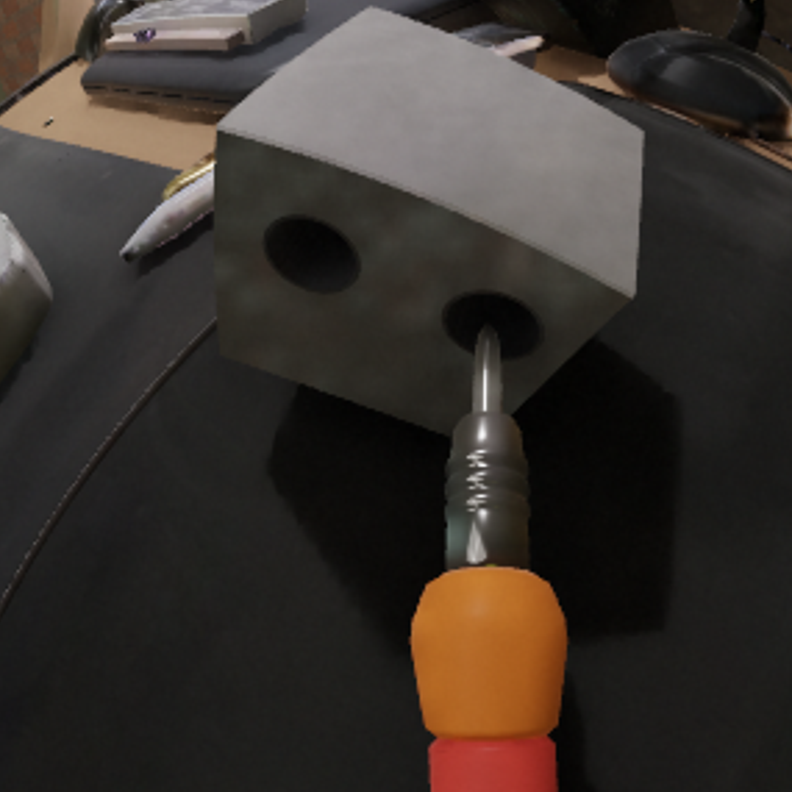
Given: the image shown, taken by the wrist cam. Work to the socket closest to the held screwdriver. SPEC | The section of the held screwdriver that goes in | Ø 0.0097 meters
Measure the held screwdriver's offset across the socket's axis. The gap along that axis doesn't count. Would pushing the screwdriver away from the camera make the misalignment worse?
No
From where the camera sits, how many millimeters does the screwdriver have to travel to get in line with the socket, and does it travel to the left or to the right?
1 mm, to the right
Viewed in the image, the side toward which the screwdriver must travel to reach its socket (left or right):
Right
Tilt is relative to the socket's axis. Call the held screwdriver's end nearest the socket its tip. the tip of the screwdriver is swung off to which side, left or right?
left
